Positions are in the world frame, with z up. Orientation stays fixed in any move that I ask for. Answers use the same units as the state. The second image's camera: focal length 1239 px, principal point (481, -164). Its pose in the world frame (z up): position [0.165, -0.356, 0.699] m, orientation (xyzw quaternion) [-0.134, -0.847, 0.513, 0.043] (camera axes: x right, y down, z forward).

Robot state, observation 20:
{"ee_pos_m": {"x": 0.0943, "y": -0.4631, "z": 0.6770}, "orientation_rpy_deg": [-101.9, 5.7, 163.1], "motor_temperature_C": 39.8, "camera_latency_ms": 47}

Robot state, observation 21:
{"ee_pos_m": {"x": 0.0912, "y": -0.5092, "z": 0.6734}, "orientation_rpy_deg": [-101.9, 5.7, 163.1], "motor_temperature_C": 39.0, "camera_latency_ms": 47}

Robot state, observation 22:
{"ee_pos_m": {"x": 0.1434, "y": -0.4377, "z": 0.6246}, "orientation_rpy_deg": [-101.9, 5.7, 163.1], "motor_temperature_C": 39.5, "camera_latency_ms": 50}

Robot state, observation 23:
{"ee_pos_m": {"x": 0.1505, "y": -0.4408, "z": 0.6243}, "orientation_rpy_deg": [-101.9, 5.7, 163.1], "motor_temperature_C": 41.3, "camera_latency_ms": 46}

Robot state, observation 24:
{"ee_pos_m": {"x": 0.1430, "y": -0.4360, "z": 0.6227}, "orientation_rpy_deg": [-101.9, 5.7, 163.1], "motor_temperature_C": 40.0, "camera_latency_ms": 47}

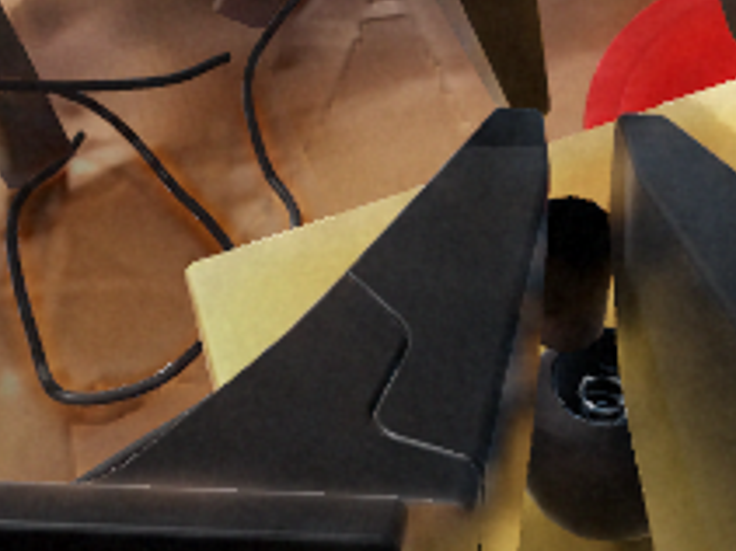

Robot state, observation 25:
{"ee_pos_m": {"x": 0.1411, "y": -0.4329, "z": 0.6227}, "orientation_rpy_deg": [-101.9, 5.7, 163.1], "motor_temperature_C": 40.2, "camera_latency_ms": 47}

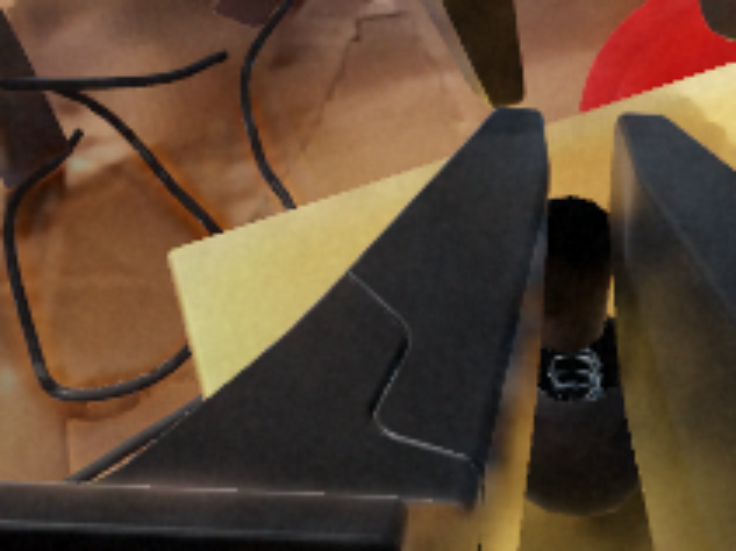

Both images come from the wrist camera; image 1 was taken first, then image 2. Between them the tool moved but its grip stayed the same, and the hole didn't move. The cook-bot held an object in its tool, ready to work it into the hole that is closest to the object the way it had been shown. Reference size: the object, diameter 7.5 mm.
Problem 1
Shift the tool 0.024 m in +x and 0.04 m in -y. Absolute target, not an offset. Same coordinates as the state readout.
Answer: {"x": 0.1651, "y": -0.4729, "z": 0.6227}

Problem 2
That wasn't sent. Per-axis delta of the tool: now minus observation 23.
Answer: {"x": -0.0094, "y": 0.0079, "z": -0.0016}
